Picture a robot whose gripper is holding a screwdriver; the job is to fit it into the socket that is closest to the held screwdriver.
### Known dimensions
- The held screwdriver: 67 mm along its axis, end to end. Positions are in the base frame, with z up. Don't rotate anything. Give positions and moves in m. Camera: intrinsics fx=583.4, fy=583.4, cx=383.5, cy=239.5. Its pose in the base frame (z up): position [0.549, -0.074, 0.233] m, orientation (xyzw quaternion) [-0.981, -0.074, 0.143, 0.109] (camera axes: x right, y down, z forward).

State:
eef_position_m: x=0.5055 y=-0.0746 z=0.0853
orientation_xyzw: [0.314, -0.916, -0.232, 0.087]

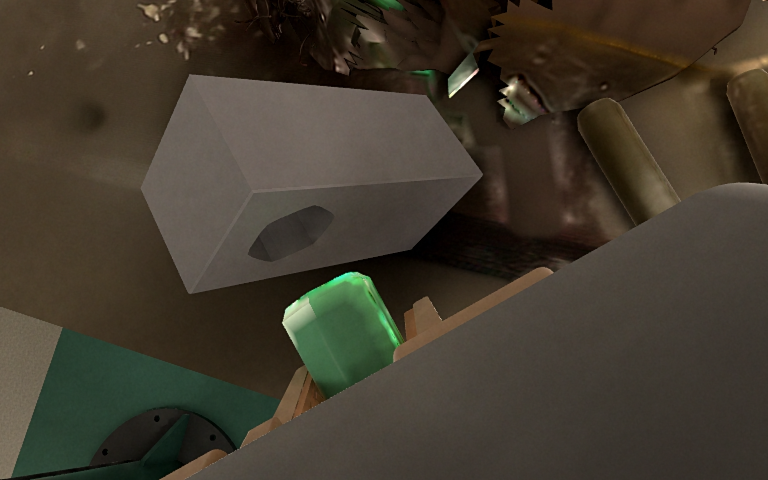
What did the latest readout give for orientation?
[0.314, -0.916, -0.232, 0.087]
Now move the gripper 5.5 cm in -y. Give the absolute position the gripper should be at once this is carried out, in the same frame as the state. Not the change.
x=0.5055 y=-0.1296 z=0.0853
